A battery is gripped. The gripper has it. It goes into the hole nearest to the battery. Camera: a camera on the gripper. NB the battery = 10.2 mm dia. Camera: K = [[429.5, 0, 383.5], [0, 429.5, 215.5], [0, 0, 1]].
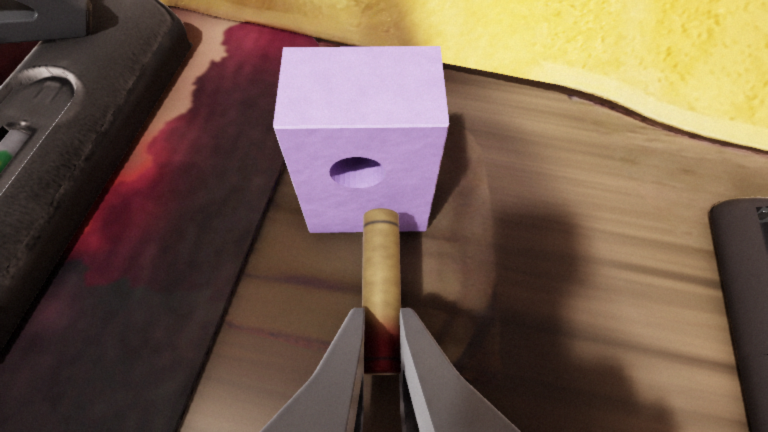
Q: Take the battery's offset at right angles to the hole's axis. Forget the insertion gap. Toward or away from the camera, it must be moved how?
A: Toward the camera
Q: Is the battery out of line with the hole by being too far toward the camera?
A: No
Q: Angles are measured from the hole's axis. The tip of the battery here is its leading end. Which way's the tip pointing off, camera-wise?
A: Toward the camera.
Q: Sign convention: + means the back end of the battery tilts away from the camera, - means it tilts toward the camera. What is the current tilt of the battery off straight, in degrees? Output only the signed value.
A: +4
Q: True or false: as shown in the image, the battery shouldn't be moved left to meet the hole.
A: False
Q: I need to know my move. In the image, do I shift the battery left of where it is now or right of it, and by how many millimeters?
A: Left of it, 6.6 mm
